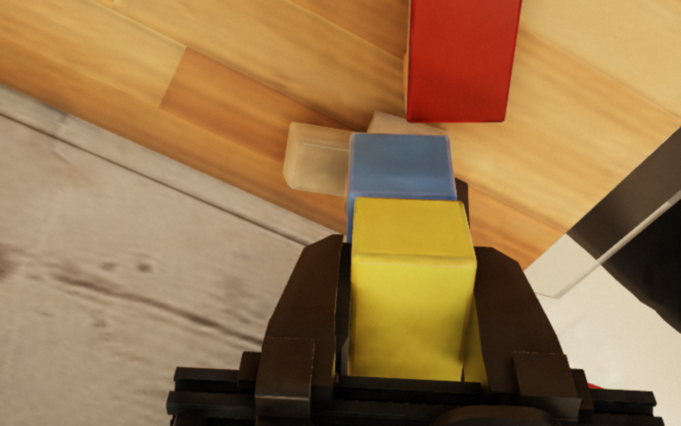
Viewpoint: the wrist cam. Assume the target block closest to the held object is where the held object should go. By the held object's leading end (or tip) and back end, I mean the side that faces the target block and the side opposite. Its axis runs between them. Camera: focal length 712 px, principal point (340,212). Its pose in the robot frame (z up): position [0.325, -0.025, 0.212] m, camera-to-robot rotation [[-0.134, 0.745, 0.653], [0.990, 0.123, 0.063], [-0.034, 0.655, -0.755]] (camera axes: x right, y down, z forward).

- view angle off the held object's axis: 37°
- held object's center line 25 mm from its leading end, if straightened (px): (404,364)
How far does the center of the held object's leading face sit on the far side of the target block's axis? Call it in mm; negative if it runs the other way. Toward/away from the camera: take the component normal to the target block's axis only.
-0.2
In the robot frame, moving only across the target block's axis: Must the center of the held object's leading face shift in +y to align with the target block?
no
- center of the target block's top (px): (395,276)
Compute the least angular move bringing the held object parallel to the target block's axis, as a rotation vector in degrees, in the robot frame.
[-2, 10, 0]
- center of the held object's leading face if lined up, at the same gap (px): (395,291)
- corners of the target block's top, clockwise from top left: (348,193), (459,198), (434,345), (342,341)
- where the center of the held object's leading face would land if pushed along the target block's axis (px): (401,276)
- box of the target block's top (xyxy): [342, 193, 459, 345]
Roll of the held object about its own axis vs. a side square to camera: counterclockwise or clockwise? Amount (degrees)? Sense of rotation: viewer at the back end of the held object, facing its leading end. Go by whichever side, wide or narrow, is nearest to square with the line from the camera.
clockwise, 6°
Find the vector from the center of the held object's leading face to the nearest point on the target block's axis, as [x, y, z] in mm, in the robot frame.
[0.6, -1.6, 0.0]
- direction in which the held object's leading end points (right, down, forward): [0.04, -0.51, 0.86]
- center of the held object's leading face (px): (401,290)
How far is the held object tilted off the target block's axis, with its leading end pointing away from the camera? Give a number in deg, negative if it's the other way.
11
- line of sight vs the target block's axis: 46°
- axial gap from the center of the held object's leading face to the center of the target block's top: 5.5 mm
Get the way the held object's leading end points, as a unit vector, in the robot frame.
[0.18, 0.03, -0.98]
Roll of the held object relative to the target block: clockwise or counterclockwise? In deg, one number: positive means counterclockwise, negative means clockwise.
1
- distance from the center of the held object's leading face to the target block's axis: 1.7 mm
